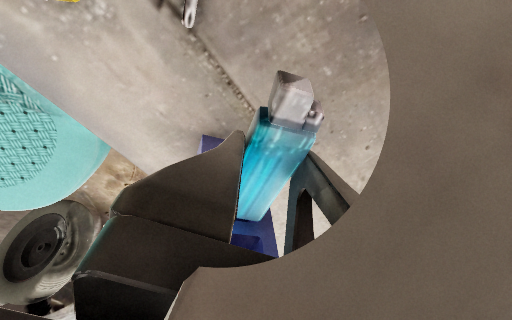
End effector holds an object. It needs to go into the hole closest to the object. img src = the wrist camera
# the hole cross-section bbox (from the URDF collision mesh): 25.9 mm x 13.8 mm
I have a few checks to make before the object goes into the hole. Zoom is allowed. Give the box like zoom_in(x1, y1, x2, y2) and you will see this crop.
zoom_in(80, 30, 330, 280)
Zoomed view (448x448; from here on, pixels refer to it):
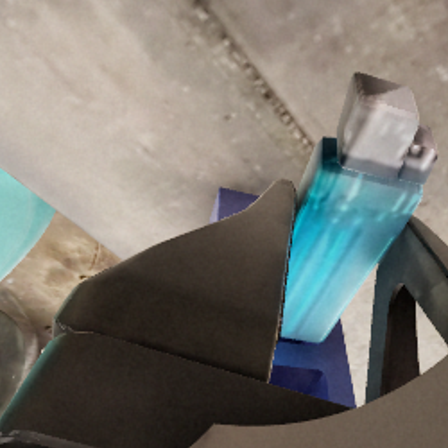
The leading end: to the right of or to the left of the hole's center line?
Right
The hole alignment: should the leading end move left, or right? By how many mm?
2 mm left
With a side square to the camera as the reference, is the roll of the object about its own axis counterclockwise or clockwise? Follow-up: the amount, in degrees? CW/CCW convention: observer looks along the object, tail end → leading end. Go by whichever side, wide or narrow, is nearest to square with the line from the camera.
21.1 deg counterclockwise
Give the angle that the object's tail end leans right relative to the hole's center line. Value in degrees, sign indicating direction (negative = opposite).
-0.3
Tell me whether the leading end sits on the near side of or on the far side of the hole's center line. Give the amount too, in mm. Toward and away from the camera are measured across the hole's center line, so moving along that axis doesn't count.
1 mm to the near side
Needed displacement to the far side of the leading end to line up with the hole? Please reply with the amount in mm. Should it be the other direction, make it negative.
+1
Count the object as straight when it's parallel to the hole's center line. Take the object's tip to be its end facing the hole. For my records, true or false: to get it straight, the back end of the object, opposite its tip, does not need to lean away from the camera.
False
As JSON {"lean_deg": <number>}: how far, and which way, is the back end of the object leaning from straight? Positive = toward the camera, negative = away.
{"lean_deg": 8.6}
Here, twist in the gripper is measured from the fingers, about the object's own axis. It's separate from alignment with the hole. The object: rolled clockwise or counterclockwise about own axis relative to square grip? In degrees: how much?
8.9 deg counterclockwise
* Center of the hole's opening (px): (280, 323)
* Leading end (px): (285, 324)
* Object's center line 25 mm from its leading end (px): (309, 275)
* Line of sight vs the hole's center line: 43.6 deg
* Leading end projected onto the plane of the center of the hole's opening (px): (284, 327)
